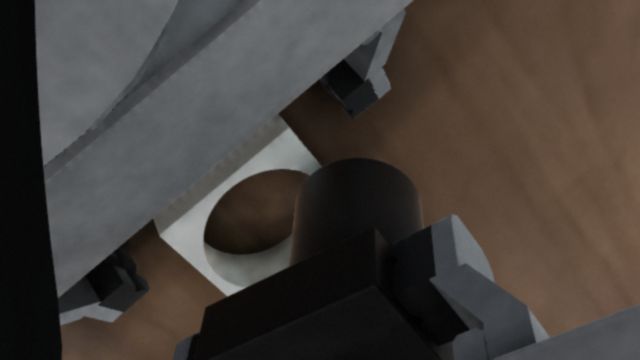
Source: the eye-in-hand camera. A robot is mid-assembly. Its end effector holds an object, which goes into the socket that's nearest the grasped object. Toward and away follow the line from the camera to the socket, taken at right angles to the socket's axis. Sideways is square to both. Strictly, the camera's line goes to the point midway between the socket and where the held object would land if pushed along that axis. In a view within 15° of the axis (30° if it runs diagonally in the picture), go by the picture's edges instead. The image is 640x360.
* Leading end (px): (358, 208)
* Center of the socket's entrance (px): (271, 231)
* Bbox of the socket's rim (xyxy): [204, 169, 335, 287]
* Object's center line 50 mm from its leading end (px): (357, 342)
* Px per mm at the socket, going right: 3.4
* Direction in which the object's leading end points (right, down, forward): [0.04, -0.59, 0.80]
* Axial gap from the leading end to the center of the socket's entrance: 12.6 mm
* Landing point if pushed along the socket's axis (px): (341, 187)
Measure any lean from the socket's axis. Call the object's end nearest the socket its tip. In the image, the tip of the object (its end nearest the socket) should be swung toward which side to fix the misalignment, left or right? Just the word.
left
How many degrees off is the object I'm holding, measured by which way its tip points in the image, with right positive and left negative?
24°
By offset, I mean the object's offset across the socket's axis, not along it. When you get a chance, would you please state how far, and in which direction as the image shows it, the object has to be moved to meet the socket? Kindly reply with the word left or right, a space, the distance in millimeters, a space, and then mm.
left 24.4 mm
